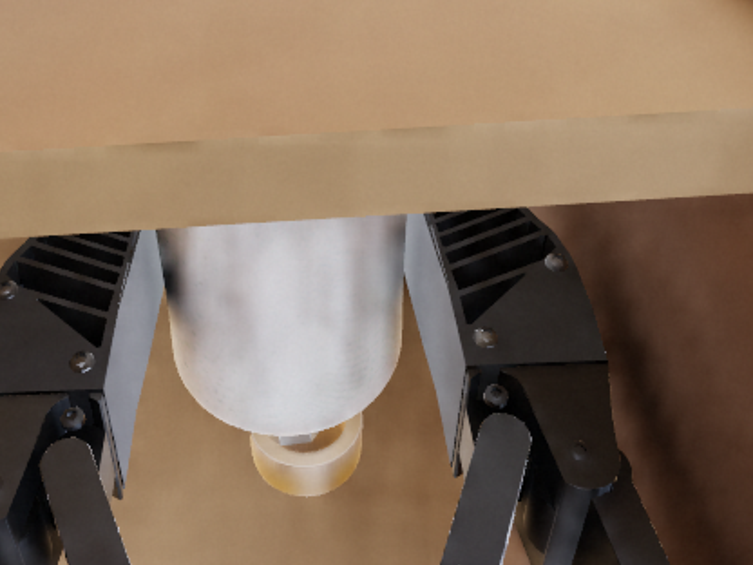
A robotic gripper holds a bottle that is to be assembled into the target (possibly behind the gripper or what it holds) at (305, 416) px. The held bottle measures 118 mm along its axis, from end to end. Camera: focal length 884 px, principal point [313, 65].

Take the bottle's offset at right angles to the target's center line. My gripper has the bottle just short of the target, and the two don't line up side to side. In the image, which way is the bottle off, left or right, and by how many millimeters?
Left, 3.2 mm
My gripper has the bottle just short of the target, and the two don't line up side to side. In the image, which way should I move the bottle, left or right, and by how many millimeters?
Right, 3.2 mm
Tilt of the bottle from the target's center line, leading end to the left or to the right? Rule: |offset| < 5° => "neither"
neither
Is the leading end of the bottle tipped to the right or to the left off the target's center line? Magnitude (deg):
0°
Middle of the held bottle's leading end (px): [291, 413]
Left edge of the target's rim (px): [263, 419]
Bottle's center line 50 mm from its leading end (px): [283, 251]
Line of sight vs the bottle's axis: 39°
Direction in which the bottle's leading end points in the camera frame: [0.02, 0.87, 0.50]
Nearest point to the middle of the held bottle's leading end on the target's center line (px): [305, 413]
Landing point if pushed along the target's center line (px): [291, 417]
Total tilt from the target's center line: 0°
